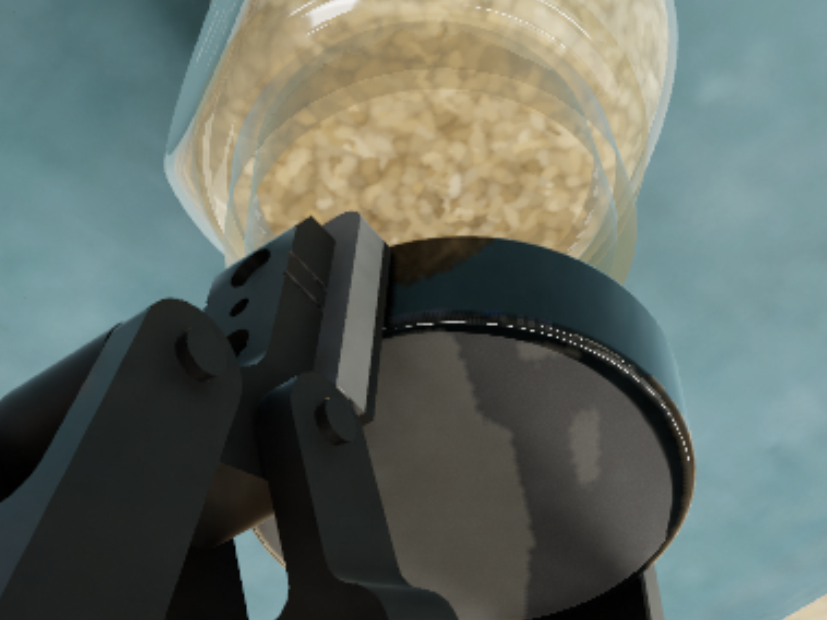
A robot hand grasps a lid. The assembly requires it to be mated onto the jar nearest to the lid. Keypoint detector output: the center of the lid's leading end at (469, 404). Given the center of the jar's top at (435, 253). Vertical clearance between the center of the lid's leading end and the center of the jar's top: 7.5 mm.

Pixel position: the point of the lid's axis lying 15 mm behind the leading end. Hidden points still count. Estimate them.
(467, 476)

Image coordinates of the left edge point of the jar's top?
(226, 277)

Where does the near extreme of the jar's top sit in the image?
(412, 67)

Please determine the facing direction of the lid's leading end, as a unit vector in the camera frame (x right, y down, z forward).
[-0.01, -0.60, 0.80]

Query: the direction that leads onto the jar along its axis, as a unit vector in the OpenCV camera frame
[-0.12, -0.62, 0.78]

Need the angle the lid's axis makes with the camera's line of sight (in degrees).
44°

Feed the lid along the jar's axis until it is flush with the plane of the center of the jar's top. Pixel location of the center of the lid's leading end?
(465, 371)

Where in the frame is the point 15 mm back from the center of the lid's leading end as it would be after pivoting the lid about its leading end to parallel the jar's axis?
(478, 477)

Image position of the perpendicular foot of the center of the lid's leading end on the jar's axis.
(439, 284)

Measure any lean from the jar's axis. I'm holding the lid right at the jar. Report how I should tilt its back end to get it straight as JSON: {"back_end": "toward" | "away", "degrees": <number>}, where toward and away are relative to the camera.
{"back_end": "away", "degrees": 2}

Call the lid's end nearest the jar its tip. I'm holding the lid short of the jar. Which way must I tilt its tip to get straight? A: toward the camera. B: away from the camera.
A

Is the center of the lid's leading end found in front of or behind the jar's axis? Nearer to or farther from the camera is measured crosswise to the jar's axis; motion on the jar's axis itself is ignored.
behind

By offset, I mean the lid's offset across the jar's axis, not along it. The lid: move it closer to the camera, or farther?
Closer

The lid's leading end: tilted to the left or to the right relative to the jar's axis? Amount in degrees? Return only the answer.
right, 6°
